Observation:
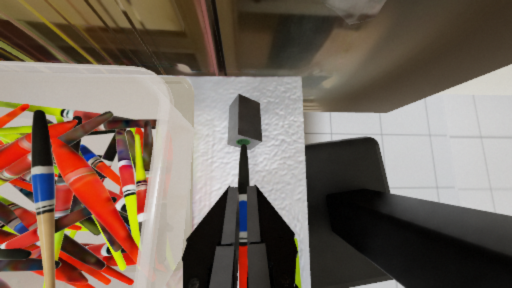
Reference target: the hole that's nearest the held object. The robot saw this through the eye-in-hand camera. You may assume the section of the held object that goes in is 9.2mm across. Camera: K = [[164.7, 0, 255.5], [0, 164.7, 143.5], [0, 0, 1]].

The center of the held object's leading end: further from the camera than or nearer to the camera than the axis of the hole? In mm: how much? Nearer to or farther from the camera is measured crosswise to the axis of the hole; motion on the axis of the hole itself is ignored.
nearer, 2.9 mm

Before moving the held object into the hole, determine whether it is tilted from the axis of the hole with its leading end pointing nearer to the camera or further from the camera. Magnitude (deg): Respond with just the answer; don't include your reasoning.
0°
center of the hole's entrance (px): (243, 142)
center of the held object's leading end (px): (243, 145)
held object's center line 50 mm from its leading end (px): (243, 206)
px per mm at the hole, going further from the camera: 0.5
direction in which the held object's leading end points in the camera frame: [-0.04, -0.88, 0.47]
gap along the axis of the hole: 4.3 mm
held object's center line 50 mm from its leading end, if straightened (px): (244, 206)
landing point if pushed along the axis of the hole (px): (243, 140)
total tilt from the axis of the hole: 0°
